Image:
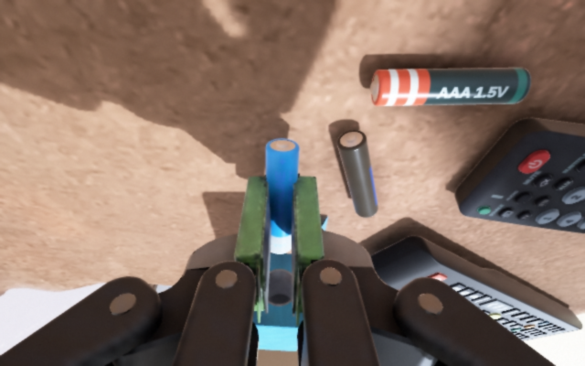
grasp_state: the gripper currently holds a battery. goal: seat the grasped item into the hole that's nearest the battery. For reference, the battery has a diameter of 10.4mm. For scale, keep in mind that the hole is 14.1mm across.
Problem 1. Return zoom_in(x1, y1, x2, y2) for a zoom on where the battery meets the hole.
zoom_in(160, 130, 350, 320)
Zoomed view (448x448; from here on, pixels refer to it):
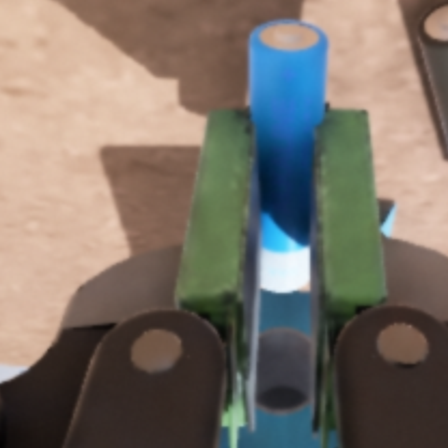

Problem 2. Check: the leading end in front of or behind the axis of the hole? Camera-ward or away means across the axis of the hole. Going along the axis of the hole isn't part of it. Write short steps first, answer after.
Leading end at (282, 270), hole at (281, 369)
Gap along the axis ≈ 18.7 mm
Pushed straight in, it lands at (282, 321)
Its miss has a component of 48.0 px away from the viewer
Scale that way ≈ 5.29 px/mm
Offset = 48.0 / 5.29 = 9.1 mm
Final answer: behind

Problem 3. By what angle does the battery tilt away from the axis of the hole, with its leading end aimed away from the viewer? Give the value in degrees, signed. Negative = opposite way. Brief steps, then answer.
If it were straight, the battery would be seen about 30° from end-on
It's seen about 44° from end-on
Its back end leans 44 - 30 = 14° away from the viewer, so its leading end points toward the viewer
Final answer: -14
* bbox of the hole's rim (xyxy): [240, 331, 321, 410]
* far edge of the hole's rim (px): (280, 331)
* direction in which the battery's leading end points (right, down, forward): [-0.05, 0.82, 0.57]
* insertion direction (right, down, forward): [-0.03, 0.66, 0.75]
